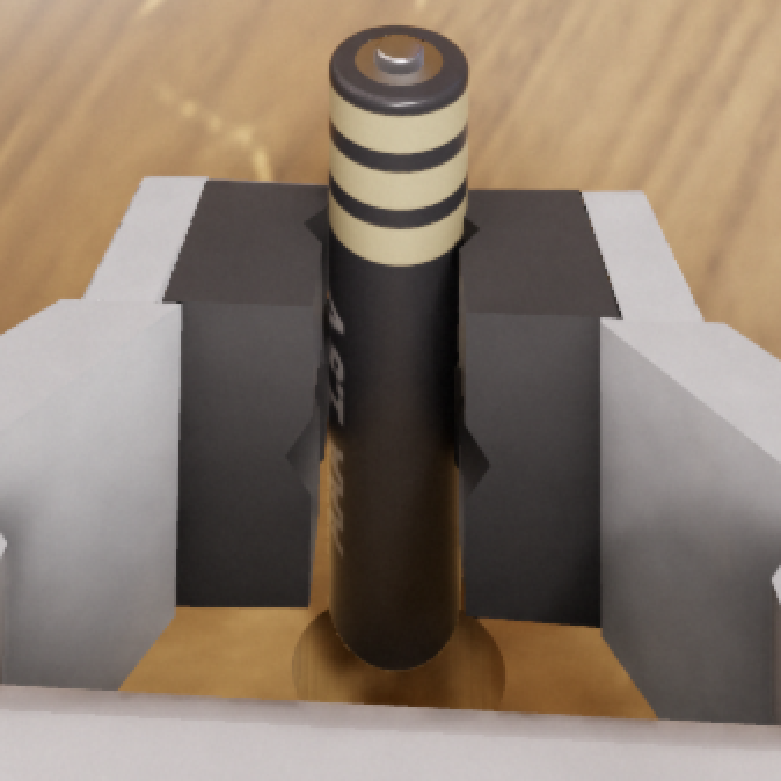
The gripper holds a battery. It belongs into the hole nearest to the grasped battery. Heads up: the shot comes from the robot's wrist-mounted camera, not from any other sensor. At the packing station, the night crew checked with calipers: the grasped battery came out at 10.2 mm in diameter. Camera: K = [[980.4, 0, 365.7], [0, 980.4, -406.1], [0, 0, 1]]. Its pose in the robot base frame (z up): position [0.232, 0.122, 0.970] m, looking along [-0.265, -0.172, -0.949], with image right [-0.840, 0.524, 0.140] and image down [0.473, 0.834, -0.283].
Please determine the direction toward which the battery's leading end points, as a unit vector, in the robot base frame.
[0.45, 0.81, -0.37]
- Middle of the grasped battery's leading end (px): (394, 597)
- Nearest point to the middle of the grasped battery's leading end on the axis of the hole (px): (398, 599)
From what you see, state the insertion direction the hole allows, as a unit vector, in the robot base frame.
[0.54, 0.84, 0.00]
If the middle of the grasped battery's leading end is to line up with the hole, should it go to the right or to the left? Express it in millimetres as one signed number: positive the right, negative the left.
0
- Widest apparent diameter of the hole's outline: 214 px
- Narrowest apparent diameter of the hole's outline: 161 px
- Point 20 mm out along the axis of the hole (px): (399, 351)
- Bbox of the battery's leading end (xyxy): [328, 528, 460, 676]
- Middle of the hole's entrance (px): (398, 663)
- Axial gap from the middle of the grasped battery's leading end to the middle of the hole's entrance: 4 mm
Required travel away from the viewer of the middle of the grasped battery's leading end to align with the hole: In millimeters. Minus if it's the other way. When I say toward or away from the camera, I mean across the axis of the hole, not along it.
0
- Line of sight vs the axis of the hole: 59°
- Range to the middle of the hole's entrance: 11.0 cm
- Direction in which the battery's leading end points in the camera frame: [0.00, 1.00, 0.10]
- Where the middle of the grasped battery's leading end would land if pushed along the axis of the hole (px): (393, 661)
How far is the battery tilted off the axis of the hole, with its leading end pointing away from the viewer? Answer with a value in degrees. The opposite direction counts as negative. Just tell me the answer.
+22
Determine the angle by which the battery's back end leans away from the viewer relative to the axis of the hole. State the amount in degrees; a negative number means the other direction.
-22
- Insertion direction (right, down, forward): [-0.02, 0.96, -0.29]
